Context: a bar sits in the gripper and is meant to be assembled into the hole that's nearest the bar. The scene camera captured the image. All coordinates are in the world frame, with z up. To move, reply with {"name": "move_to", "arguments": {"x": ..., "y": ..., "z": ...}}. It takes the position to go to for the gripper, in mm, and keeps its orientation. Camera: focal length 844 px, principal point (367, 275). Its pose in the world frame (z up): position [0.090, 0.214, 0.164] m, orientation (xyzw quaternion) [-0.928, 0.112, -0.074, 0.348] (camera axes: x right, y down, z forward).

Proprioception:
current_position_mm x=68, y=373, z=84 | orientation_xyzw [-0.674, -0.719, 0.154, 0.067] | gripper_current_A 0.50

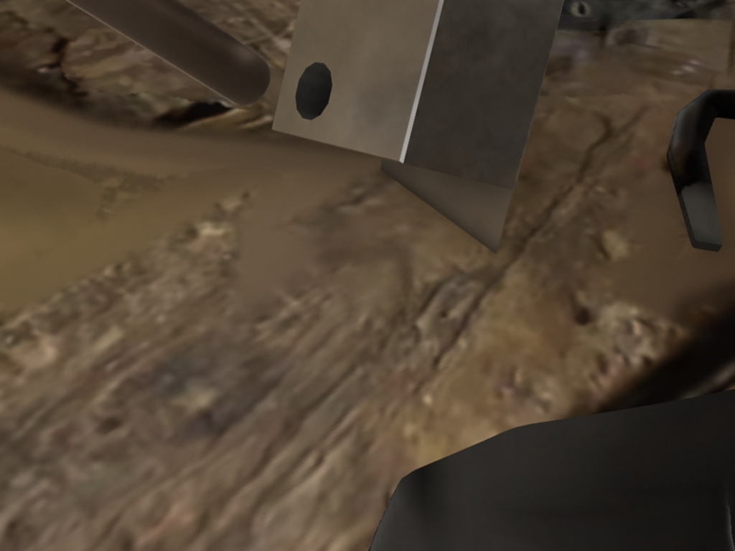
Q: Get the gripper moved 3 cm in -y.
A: {"name": "move_to", "arguments": {"x": 68, "y": 343, "z": 84}}

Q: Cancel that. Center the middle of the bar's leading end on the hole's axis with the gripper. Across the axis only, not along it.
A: {"name": "move_to", "arguments": {"x": 68, "y": 376, "z": 86}}
